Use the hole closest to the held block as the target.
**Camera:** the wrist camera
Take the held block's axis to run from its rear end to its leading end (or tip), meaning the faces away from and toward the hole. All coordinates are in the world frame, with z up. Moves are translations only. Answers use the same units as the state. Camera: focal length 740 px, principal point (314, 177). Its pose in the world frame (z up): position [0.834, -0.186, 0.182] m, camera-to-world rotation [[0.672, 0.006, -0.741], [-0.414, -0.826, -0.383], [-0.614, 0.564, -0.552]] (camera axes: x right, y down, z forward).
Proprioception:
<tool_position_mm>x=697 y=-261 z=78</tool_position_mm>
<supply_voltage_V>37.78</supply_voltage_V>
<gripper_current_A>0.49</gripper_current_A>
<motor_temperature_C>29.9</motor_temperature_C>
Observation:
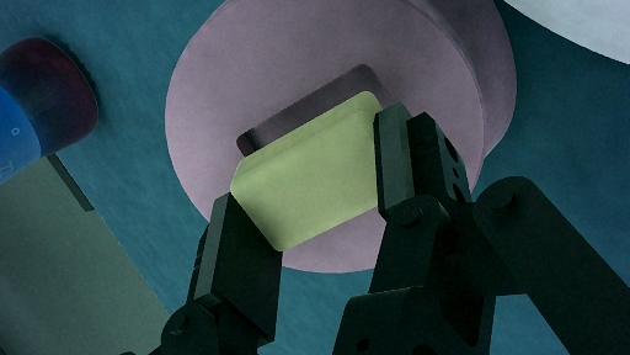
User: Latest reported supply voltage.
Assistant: 37.78 V
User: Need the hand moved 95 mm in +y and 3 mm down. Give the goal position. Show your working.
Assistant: Now at x=697 y=-261 z=78
Move by x=0 y=95 z=-3
x: 697 + 0 = 697
y: -261 + 95 = -166
z: 78 - 3 = 75
=> x=697 y=-166 z=75
